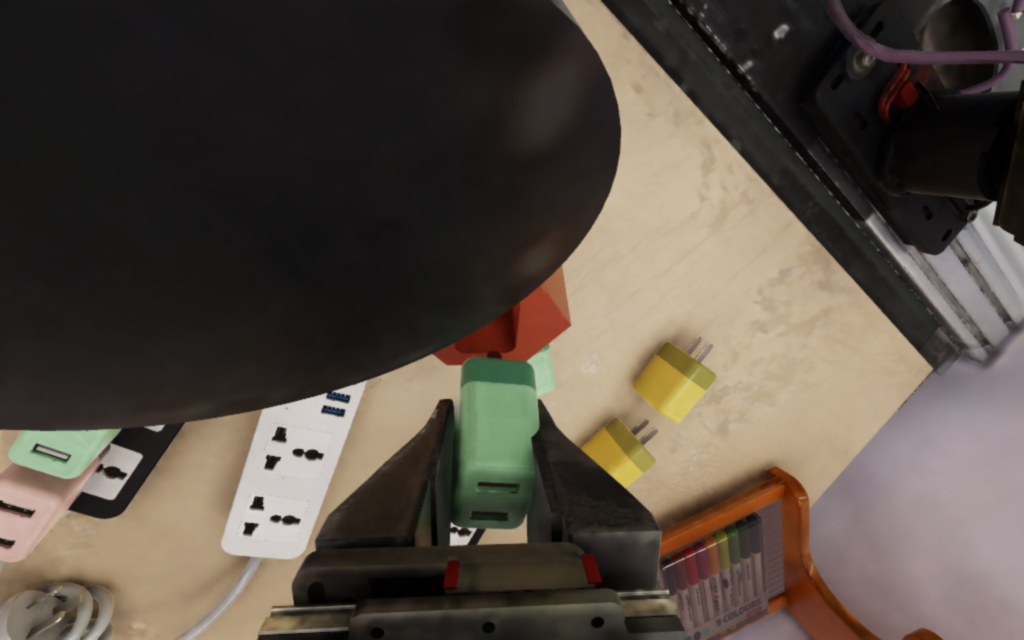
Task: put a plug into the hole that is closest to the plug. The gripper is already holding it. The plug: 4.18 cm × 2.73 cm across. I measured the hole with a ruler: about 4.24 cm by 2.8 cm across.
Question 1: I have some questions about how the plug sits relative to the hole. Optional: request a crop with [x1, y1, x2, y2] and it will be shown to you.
[330, 220, 690, 580]
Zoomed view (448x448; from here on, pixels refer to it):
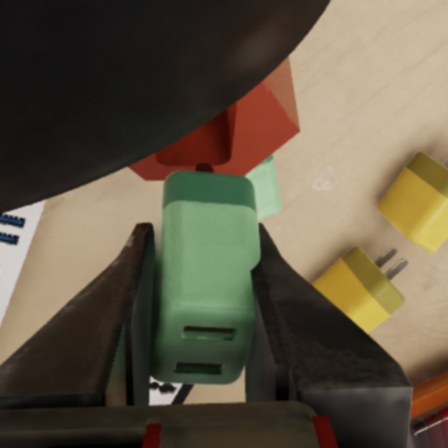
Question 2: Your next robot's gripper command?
Tilt the plug's rear end 14 degrees away from the camera, pivoting on its leading end. Roll it 7 degrees counterclockwise, as seen from its rear end. Shift the plug 2.1 mm left and 3.7 mm toward the camera. Then push it straight in.
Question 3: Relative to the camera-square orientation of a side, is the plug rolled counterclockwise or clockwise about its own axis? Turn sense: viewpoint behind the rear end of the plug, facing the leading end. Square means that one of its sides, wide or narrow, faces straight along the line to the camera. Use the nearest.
clockwise
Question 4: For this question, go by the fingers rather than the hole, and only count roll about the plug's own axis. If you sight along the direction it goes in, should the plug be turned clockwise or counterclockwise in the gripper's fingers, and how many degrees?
Counterclockwise, 9 degrees
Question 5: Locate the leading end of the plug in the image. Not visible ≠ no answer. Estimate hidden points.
(201, 177)
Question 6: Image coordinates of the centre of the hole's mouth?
(193, 133)
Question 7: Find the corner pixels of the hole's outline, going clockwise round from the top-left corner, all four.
(150, 96), (238, 95), (230, 165), (156, 166)
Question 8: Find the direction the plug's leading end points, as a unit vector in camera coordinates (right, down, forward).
[-0.04, -0.65, 0.76]
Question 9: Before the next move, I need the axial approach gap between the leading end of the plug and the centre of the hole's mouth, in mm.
15.5
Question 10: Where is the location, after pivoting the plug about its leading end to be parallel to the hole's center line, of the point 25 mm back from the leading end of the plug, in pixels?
(203, 247)
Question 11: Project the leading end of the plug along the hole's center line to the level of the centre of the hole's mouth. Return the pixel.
(200, 139)
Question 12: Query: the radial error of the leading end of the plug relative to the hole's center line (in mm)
4.3
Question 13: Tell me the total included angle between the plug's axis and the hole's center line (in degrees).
14
